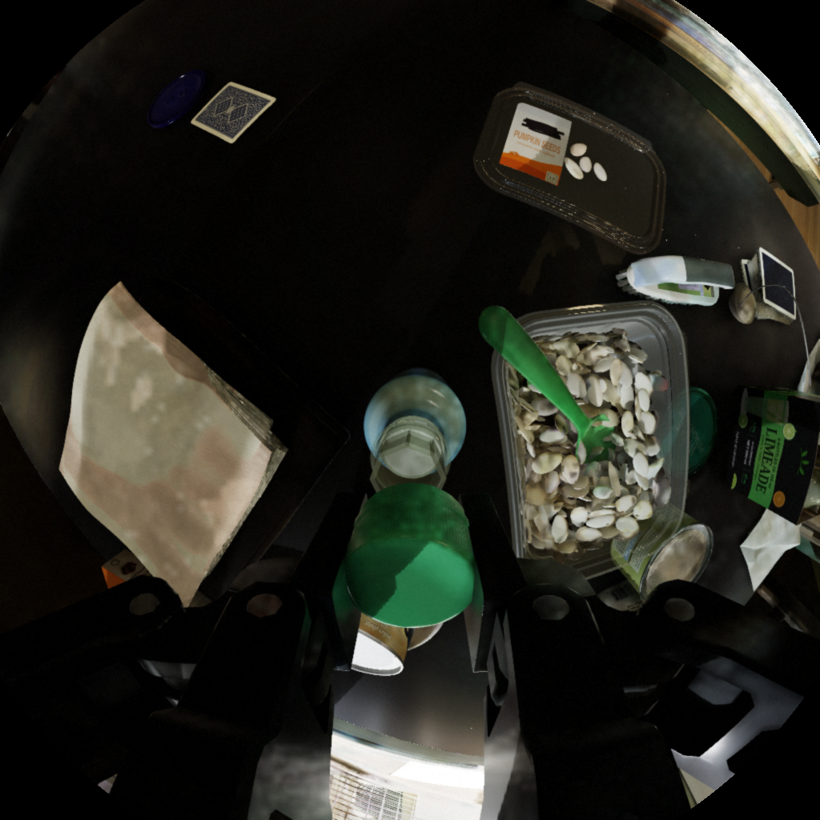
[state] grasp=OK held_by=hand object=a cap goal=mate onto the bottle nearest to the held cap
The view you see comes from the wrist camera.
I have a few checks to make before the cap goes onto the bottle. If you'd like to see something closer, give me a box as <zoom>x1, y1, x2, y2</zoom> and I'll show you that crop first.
<zoom>290, 390, 550, 650</zoom>
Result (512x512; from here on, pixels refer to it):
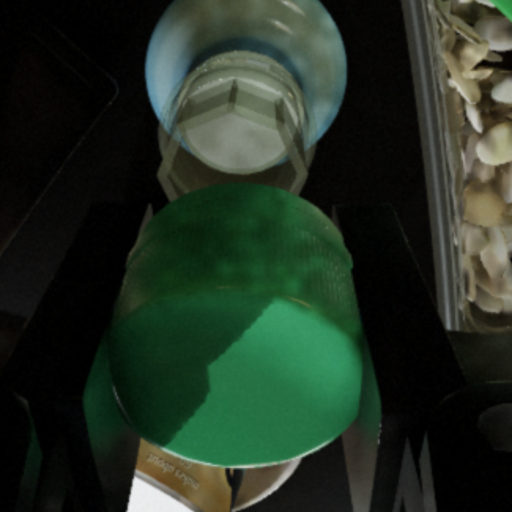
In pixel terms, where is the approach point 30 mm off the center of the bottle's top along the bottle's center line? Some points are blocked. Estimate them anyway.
(216, 287)
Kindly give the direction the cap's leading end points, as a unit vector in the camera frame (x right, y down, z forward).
[0.03, -0.26, 0.97]
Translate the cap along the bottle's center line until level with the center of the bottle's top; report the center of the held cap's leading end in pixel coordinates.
(245, 210)
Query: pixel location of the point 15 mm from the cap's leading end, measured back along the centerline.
(237, 367)
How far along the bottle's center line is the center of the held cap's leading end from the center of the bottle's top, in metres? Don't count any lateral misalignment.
0.0191 m
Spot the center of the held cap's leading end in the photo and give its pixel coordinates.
(240, 278)
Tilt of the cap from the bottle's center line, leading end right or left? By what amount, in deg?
left, 1.3 degrees
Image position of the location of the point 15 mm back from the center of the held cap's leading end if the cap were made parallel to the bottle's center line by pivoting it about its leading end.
(235, 355)
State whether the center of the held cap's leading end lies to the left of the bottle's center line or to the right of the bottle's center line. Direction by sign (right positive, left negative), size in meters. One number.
0.0024
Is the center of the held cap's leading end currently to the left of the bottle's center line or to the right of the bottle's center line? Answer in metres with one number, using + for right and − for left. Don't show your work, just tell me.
0.0024
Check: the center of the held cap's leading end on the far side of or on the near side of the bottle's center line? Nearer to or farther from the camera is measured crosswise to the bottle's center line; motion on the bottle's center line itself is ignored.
far side
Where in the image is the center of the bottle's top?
(232, 175)
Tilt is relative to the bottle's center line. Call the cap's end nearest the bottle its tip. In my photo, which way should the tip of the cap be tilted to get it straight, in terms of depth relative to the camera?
Away from the camera
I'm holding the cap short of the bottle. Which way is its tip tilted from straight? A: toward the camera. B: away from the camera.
A
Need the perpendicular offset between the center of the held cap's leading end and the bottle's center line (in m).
0.0056 m
